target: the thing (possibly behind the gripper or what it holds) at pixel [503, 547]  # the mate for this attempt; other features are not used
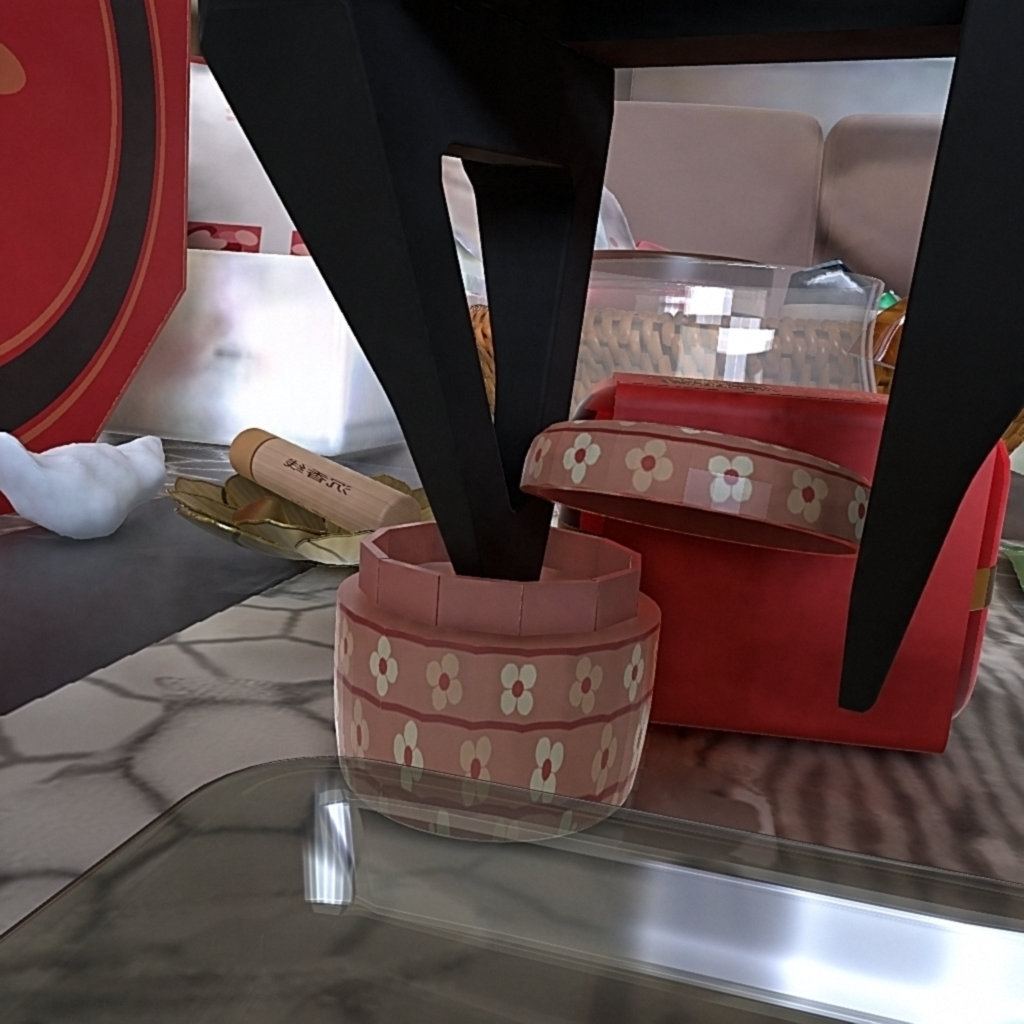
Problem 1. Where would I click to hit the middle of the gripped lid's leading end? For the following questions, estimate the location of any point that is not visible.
(691, 522)
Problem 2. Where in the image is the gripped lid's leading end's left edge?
(519, 489)
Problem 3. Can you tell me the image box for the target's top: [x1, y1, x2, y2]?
[362, 519, 642, 583]
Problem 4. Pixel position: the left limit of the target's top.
(366, 533)
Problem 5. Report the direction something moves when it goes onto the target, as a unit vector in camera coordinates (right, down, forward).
[-0.08, 0.98, 0.18]
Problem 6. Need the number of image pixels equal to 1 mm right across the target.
7.1
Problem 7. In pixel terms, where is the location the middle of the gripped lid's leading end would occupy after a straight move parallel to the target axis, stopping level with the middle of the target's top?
(685, 576)
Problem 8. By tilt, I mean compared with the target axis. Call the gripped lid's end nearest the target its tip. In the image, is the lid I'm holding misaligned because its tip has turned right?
No
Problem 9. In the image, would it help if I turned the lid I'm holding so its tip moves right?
Yes
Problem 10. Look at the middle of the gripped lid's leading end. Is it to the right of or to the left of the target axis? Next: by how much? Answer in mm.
Right, 24.7 mm
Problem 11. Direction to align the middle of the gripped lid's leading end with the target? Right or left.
Left
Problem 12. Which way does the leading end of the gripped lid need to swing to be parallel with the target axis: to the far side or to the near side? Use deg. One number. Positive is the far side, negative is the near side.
13.8
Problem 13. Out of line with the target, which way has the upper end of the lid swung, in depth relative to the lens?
Away from the lens
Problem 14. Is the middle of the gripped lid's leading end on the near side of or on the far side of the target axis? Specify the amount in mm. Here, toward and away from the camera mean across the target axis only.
Near side, 7.2 mm
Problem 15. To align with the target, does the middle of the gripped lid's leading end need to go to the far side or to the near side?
Far side
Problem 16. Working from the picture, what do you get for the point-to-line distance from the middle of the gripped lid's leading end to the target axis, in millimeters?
25.8 mm
